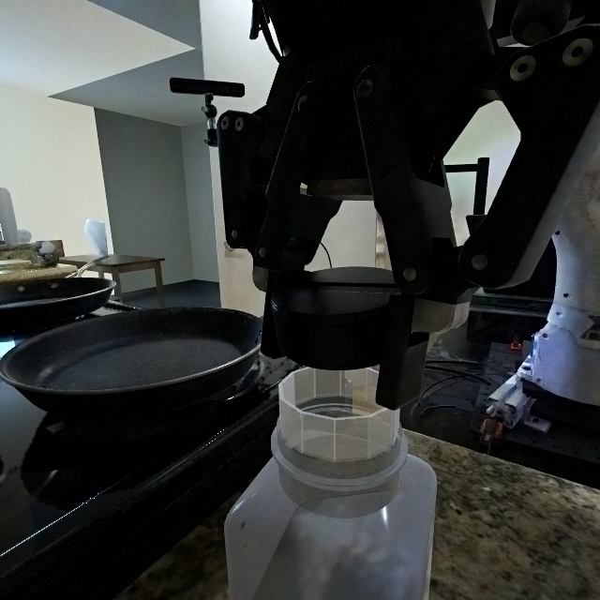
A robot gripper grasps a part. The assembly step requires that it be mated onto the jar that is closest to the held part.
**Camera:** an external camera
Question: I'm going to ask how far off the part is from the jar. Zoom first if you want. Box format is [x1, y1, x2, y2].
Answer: [240, 230, 480, 470]
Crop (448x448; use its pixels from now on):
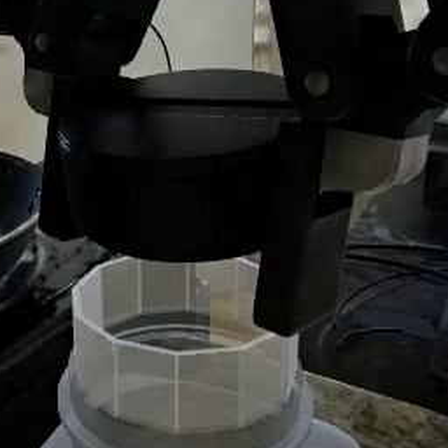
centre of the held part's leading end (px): (194, 195)
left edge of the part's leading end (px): (72, 203)
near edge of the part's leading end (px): (197, 265)
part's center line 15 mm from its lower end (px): (188, 131)
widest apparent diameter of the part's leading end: 253 px
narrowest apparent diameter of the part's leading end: 118 px
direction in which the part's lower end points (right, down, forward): [0.12, 0.92, 0.36]
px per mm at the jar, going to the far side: 2.2
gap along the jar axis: 18.6 mm
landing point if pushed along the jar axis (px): (194, 276)

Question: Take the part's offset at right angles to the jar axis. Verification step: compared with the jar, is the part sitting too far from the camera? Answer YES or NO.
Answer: YES

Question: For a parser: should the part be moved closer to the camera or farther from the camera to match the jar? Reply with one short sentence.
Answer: It should be moved closer to the camera.

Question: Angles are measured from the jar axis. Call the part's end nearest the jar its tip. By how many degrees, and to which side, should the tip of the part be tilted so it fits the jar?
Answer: 4.7° to the left

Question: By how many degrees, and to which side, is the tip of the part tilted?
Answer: 4.7° to the right

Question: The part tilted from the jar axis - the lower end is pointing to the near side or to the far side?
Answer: far side

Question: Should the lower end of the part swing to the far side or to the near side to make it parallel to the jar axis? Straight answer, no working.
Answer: near side

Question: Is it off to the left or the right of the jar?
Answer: right
